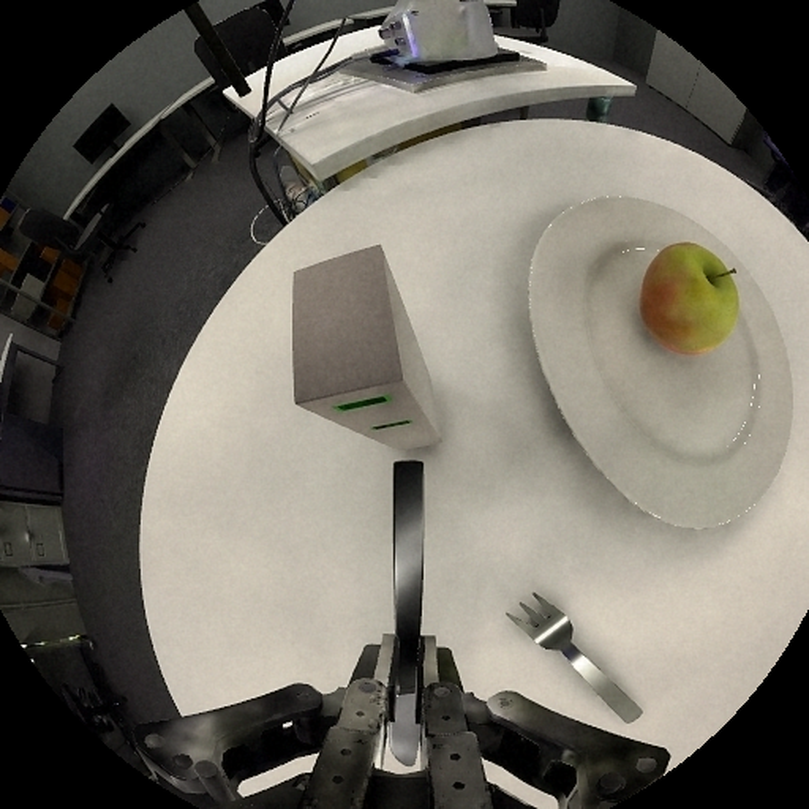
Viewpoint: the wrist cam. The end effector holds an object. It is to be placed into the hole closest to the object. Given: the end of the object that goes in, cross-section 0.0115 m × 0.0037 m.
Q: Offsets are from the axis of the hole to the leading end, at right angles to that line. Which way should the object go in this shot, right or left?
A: It should go left.

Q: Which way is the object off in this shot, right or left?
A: It's off to the right.

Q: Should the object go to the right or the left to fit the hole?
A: It should go to the left.

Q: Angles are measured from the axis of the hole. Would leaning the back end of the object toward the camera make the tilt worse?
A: No

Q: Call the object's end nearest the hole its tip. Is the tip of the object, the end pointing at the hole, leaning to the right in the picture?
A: Yes
